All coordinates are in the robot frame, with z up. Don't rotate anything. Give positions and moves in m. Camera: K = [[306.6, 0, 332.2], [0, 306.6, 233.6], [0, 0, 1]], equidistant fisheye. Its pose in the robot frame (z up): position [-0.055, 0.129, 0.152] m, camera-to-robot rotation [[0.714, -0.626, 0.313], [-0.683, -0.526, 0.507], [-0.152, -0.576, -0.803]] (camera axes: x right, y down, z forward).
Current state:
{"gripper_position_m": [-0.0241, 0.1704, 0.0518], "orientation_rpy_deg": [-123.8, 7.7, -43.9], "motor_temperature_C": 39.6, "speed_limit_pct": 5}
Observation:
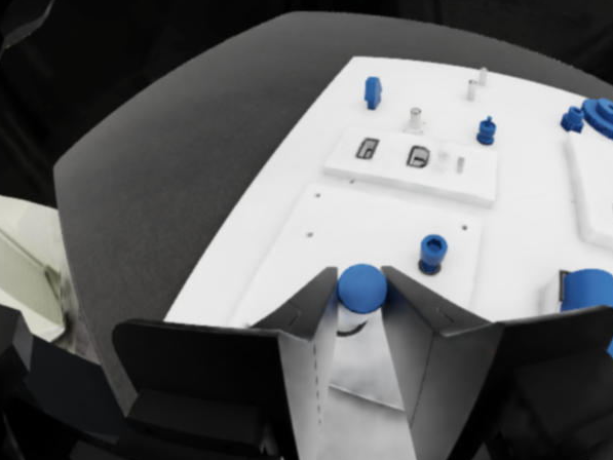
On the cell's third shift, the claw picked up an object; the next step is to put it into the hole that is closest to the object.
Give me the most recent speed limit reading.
5%

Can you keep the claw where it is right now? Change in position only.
[0.0000, 0.0000, 0.0000]
